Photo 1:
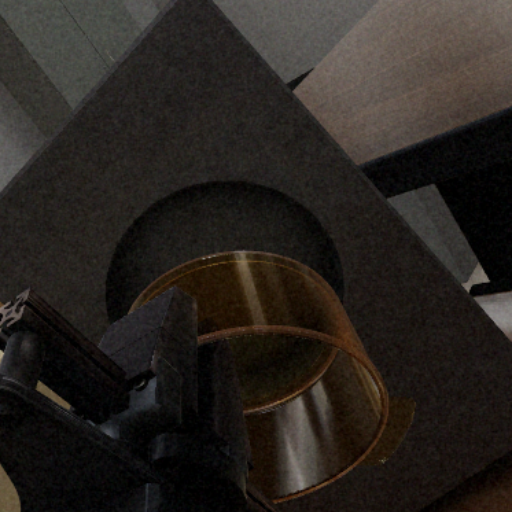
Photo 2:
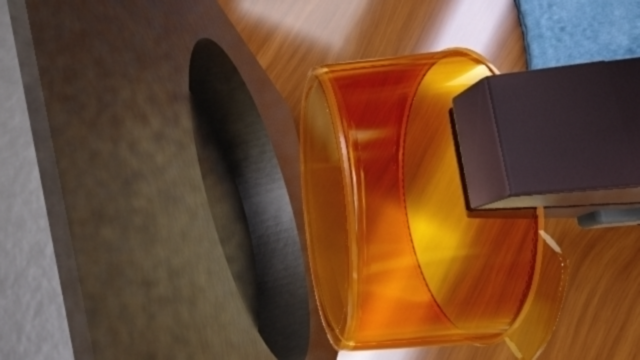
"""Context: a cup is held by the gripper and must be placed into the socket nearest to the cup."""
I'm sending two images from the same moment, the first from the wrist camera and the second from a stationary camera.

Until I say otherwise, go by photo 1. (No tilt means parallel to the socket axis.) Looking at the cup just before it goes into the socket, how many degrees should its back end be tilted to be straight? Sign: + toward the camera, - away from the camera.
+18°

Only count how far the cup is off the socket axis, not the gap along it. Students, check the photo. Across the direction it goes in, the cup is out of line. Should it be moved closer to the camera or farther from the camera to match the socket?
Closer

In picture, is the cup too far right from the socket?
Yes

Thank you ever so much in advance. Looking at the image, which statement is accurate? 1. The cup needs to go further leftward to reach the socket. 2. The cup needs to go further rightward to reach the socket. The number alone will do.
1
